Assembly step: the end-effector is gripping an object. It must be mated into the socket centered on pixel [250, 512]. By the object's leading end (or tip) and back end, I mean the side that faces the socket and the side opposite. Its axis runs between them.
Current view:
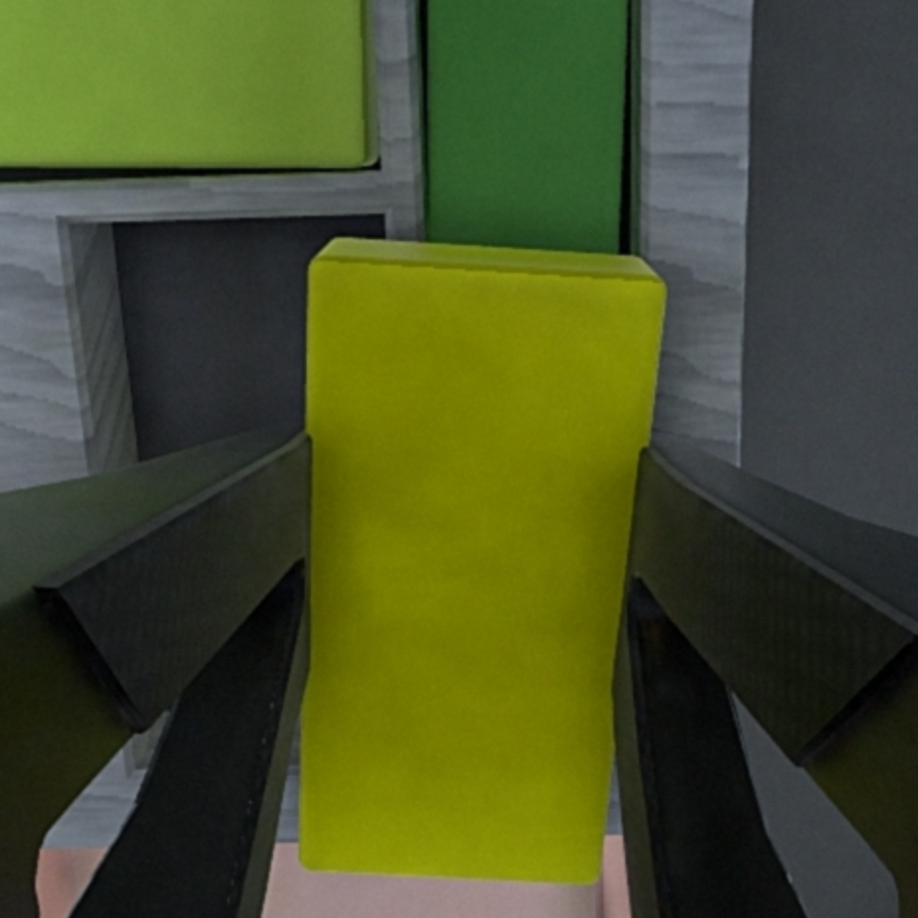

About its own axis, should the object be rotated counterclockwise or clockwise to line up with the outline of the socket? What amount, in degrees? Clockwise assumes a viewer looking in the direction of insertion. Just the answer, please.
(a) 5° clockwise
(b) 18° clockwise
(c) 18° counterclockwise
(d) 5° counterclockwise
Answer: d

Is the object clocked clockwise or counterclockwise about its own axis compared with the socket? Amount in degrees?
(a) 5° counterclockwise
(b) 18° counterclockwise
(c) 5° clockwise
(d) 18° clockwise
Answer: c

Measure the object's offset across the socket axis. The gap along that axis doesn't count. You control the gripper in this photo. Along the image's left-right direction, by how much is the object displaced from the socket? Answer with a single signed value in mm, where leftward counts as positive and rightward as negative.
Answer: -22 mm

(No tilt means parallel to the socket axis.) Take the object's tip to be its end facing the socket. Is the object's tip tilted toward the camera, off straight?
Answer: Yes.

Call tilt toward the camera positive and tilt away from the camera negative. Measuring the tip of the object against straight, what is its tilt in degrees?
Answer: +2°

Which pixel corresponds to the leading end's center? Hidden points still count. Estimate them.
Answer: (468, 543)

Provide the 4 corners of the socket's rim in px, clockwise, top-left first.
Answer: (59, 219), (388, 208), (417, 770), (129, 777)

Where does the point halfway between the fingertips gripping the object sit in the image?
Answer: (471, 484)

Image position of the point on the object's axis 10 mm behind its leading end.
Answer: (467, 588)

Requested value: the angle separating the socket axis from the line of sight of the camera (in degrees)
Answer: 23

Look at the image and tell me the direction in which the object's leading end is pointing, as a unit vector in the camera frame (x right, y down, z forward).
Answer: [0.00, -0.29, 0.96]

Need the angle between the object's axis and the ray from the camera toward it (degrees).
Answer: 24

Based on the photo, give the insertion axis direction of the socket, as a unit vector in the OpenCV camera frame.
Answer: [0.00, -0.24, 0.97]

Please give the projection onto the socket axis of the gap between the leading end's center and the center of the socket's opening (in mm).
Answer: 8

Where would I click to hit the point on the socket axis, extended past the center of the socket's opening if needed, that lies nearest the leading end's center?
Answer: (232, 539)

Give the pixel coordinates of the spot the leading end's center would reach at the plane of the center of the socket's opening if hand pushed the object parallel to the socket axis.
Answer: (469, 516)
